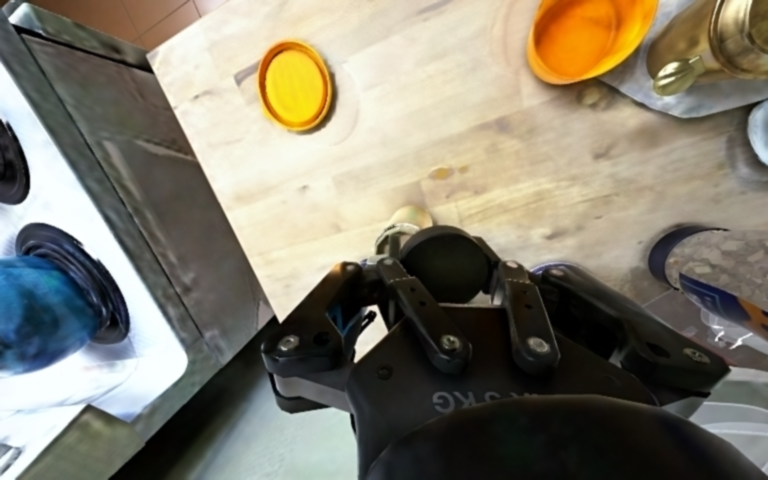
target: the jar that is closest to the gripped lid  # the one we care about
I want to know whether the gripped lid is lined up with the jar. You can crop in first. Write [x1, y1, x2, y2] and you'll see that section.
[300, 140, 530, 370]
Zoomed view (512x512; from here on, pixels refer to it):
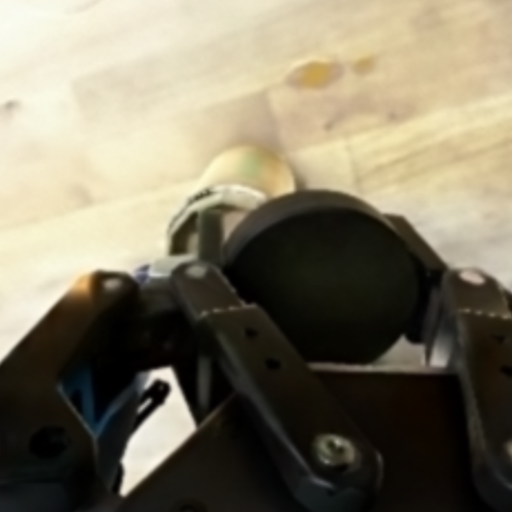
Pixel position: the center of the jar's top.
[227, 262]
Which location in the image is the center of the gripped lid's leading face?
[309, 275]
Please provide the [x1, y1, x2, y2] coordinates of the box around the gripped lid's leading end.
[217, 188, 404, 351]
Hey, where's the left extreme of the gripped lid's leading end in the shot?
[216, 268]
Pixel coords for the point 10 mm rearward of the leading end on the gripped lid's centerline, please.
[316, 294]
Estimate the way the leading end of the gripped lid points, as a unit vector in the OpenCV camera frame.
[0.04, -0.38, 0.92]
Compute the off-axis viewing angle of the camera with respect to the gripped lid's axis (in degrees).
30
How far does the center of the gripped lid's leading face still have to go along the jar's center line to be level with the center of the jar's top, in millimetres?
29.2 mm
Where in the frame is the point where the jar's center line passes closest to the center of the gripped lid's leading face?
[215, 301]
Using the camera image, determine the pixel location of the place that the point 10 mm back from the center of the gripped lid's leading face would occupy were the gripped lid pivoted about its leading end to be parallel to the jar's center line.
[310, 291]
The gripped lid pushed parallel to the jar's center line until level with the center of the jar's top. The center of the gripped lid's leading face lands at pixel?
[306, 239]
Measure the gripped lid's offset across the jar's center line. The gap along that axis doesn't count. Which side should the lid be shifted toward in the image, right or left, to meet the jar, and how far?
Left, 24.7 mm
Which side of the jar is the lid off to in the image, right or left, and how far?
Right, 24.7 mm
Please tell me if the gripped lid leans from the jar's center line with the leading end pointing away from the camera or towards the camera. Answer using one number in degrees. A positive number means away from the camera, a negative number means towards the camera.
-4
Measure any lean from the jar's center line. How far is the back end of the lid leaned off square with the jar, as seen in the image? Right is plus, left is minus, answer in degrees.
9°
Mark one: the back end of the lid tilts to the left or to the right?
right
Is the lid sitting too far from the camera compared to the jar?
No
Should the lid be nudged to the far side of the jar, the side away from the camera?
Yes
